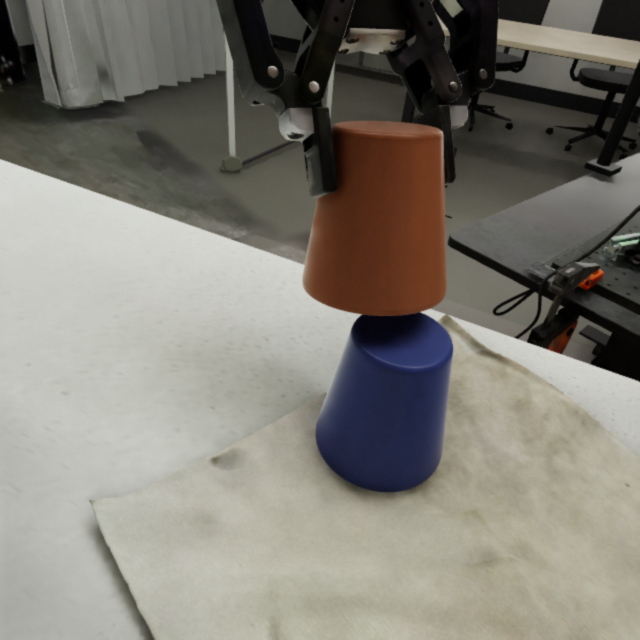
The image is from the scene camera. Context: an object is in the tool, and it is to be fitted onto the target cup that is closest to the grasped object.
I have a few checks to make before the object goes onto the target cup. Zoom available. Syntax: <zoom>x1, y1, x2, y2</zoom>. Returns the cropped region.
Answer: <zoom>210, 130, 570, 490</zoom>
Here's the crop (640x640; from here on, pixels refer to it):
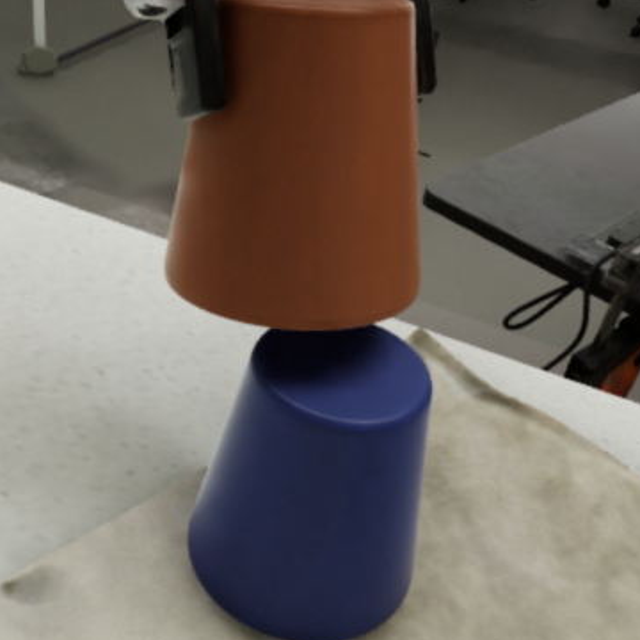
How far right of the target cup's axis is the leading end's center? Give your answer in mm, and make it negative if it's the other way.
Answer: -20.8
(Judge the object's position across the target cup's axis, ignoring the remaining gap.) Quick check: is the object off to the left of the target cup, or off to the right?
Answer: It's off to the left.
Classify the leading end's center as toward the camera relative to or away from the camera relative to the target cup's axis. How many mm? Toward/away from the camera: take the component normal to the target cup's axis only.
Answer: Away, 23.2 mm
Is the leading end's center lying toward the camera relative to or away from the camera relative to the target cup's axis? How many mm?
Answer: Away, 23.2 mm
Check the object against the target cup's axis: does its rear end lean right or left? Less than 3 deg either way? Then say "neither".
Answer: Left
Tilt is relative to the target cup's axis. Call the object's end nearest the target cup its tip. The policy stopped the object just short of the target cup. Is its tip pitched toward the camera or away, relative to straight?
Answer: Its tip is pitched toward the camera.
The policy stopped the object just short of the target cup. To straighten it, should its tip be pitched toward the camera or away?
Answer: Its tip should be pitched away from the camera.
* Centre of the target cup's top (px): (342, 364)
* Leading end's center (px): (290, 275)
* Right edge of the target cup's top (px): (432, 383)
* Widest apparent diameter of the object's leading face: 255 px
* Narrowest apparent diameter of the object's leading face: 98 px
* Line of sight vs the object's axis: 67.6 deg
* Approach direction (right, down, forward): [-0.09, 0.79, 0.60]
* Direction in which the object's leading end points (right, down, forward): [-0.03, 0.89, 0.45]
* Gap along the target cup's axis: 11.7 mm
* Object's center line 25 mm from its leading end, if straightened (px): (303, 204)
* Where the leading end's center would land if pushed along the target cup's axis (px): (284, 306)
